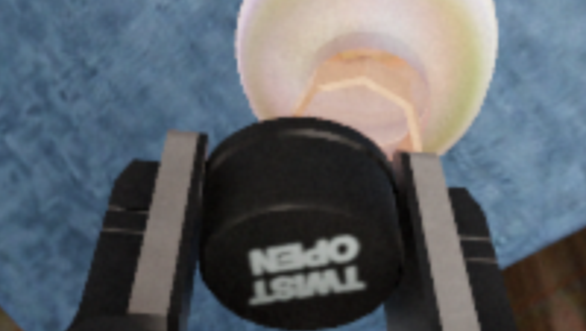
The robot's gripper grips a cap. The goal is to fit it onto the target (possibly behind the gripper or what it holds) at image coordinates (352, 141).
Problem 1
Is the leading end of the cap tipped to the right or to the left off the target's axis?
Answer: Left
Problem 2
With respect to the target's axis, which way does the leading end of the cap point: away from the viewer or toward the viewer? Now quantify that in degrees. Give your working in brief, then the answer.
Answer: If it were straight, the cap would be seen about 29° from end-on
It's seen about 46° from end-on
Its tail end leans 46 - 29 = 17° away from the viewer, so its leading end points toward the viewer
=> 17° toward
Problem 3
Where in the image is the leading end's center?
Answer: [297, 190]
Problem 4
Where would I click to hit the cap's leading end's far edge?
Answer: [281, 252]
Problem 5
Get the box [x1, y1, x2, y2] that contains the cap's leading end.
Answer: [200, 116, 396, 253]
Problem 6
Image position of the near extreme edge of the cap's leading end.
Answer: [316, 117]
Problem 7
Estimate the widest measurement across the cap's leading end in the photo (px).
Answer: 196
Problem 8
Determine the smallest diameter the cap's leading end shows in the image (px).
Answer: 137
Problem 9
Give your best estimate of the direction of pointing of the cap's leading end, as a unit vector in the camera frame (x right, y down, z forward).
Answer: [0.02, -0.60, 0.80]
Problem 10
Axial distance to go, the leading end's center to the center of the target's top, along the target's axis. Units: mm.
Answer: 25.2 mm
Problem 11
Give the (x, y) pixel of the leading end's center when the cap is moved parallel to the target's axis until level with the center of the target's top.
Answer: [314, 129]
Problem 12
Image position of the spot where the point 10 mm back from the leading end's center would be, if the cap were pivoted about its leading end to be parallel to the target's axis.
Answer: [289, 220]
